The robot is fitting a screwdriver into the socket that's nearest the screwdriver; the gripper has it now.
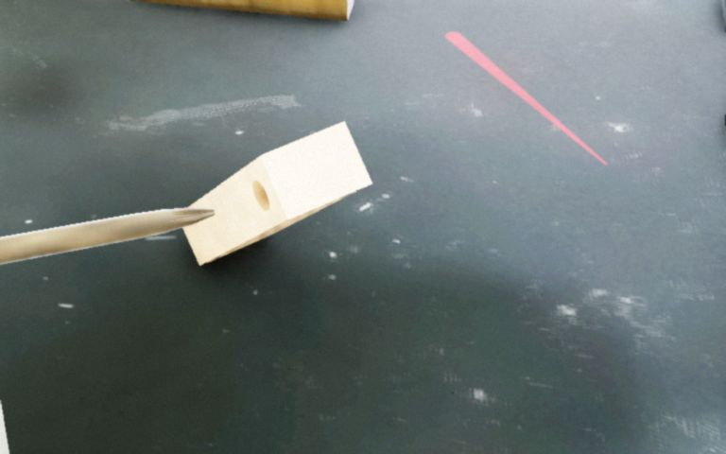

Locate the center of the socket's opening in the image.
(261, 195)
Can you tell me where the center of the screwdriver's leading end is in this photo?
(214, 212)
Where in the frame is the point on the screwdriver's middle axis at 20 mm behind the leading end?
(135, 226)
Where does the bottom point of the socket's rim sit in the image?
(267, 211)
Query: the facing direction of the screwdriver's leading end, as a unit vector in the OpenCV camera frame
[0.88, -0.17, 0.44]
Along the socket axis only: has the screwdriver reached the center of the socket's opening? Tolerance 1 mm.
no
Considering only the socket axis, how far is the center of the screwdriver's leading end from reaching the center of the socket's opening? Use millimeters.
13 mm
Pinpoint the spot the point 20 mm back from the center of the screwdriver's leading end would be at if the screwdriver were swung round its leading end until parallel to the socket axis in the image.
(140, 243)
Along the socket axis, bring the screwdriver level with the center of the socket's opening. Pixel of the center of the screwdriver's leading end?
(259, 193)
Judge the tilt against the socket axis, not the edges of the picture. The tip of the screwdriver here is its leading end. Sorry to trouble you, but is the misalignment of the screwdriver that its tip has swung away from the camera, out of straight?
Yes
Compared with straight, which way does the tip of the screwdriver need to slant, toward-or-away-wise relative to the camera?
Toward the camera
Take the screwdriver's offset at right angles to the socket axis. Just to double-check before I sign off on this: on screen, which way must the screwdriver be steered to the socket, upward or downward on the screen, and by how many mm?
Downward, 1 mm
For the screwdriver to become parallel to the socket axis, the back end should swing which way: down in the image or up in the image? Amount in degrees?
down, 12°
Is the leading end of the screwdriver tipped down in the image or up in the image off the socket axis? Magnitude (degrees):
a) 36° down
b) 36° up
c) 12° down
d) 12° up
c
